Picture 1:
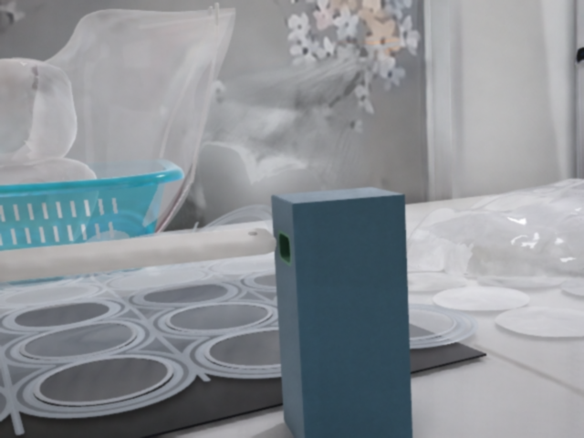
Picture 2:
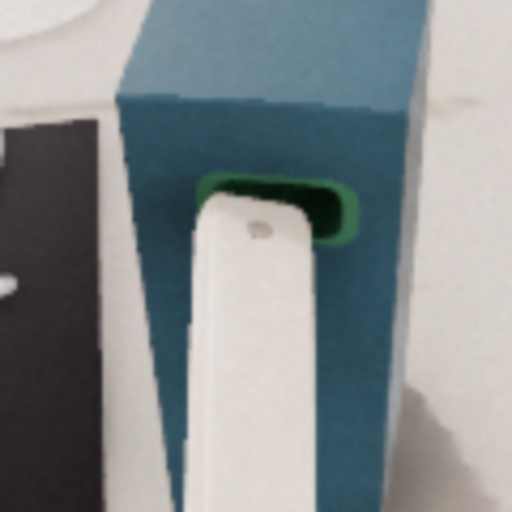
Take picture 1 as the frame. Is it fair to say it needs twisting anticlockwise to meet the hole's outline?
Yes
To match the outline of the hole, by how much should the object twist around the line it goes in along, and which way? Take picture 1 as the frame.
Anticlockwise, 15°.
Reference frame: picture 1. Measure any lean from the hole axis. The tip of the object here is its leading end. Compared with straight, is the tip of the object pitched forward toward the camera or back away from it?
The tip is pitched back away from the camera.
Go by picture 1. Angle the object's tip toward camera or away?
toward
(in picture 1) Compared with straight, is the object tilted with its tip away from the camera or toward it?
It's tilted with its tip away from the camera.
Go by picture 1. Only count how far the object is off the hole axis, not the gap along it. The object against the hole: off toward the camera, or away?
away
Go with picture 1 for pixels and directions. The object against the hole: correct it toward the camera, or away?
toward the camera
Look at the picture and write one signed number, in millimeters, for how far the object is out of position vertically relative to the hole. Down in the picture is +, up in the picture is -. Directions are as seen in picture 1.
-3 mm
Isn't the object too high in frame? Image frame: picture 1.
Yes
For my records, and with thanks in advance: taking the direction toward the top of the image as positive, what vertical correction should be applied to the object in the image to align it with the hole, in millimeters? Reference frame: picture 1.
-3 mm
